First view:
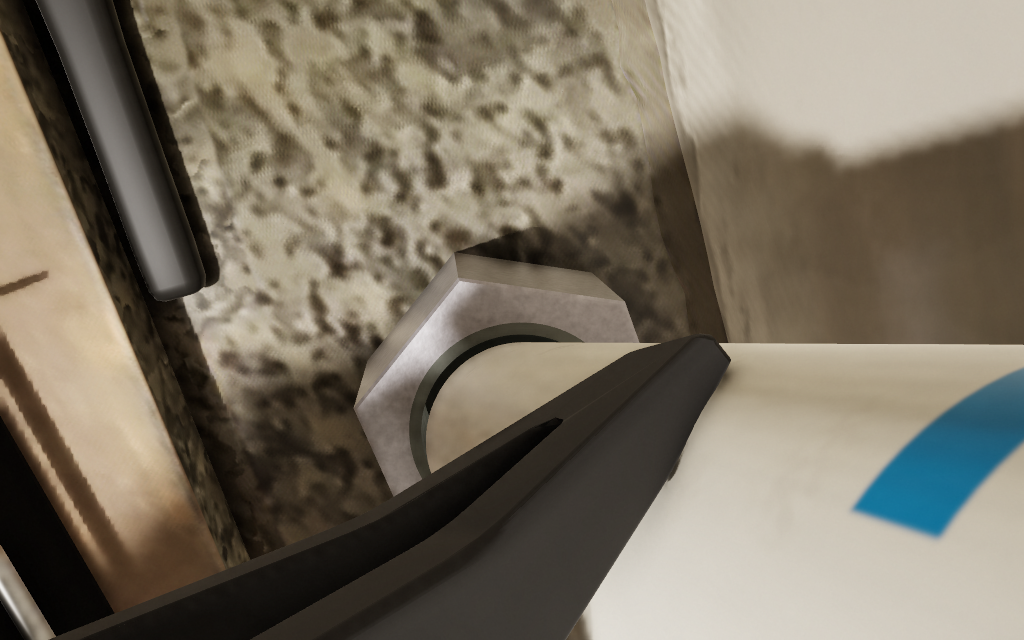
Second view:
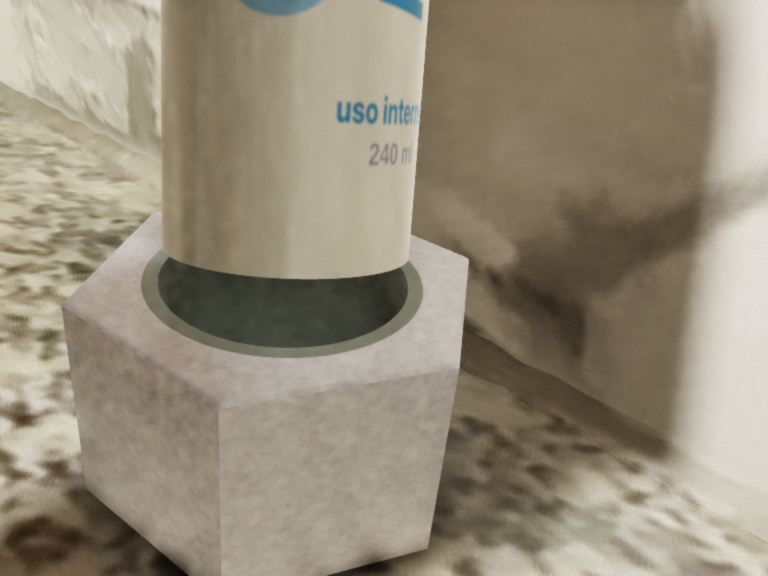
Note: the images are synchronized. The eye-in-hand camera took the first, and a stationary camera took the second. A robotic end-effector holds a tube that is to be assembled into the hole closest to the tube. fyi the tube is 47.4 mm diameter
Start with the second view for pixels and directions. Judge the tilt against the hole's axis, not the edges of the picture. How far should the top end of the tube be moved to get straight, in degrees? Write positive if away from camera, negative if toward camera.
-15°
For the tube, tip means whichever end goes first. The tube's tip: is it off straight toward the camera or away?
Toward, by 15°.
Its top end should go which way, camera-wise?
Toward the camera.
